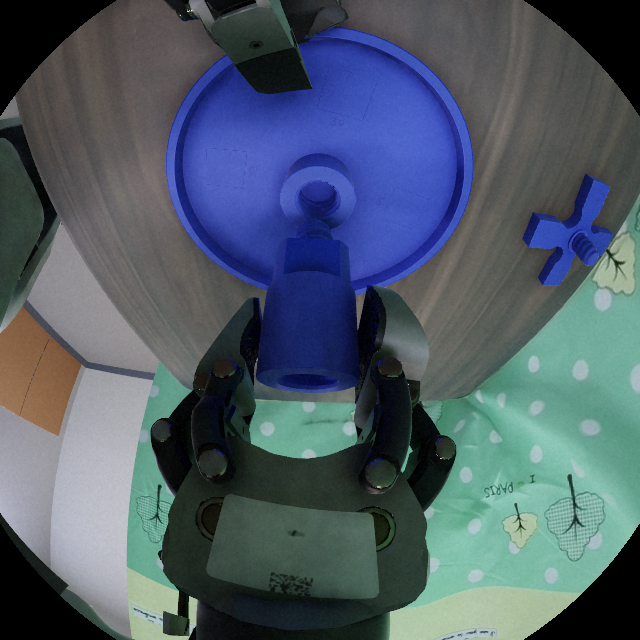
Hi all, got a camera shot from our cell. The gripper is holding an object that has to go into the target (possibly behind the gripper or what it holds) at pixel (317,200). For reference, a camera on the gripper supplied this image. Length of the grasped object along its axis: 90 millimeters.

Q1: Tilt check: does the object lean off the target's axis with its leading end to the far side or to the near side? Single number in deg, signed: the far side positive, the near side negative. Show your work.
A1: If it were straight, the object would be seen about 33° from end-on
It's seen about 42° from end-on
Its tail end leans 42 - 33 = 9° to the far side, so its leading end points to the near side
=> -9

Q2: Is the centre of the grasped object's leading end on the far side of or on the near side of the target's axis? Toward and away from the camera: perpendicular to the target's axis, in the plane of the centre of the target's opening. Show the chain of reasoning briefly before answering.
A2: Leading end at (314, 229), target at (317, 200)
Gap along the axis ≈ 5.3 mm
Pushed straight in, it lands at (314, 224)
Its miss has a component of 24.5 px to the far side
Scale that way ≈ 1.44 px/mm
Offset = 24.5 / 1.44 = 17.0 mm
=> far side

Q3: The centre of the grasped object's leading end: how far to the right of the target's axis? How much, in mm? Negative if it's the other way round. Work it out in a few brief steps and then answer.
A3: Leading end at (314, 229), target at (317, 200)
Gap along the axis ≈ 5.3 mm
Pushed straight in, it lands at (314, 224)
Its miss has a component of 2.1 px left
Scale that way ≈ 1.7 px/mm
Offset = 2.1 / 1.7 = 1.2 mm
=> -1.2

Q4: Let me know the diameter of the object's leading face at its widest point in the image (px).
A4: 30

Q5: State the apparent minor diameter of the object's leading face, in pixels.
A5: 21

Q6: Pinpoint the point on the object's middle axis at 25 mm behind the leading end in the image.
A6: (312, 260)

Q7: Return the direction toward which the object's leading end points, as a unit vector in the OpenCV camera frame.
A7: [0.02, -0.88, 0.47]
